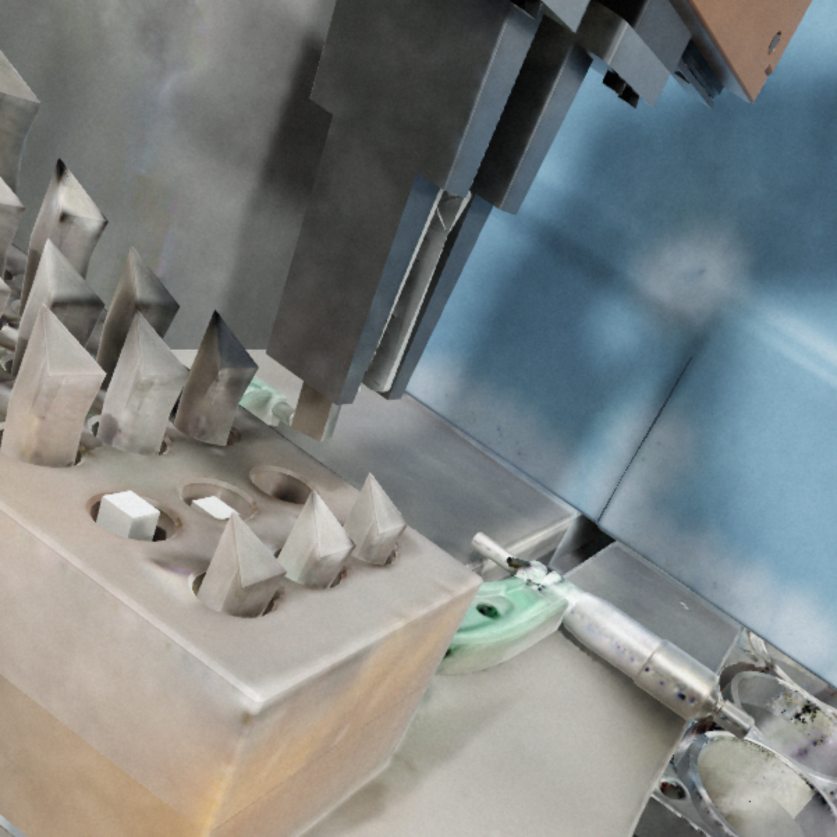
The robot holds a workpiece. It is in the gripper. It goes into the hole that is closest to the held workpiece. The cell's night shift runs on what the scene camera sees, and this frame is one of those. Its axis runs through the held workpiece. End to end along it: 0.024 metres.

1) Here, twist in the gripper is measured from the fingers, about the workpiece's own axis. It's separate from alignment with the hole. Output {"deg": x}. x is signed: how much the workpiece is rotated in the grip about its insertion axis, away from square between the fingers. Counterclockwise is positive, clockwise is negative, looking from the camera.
{"deg": 13.6}

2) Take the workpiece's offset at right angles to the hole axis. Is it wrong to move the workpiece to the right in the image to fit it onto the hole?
Yes

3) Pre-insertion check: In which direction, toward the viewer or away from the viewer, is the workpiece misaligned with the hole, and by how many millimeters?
Away from the viewer, 1.3 mm

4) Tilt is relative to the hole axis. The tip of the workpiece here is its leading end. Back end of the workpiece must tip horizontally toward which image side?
Right
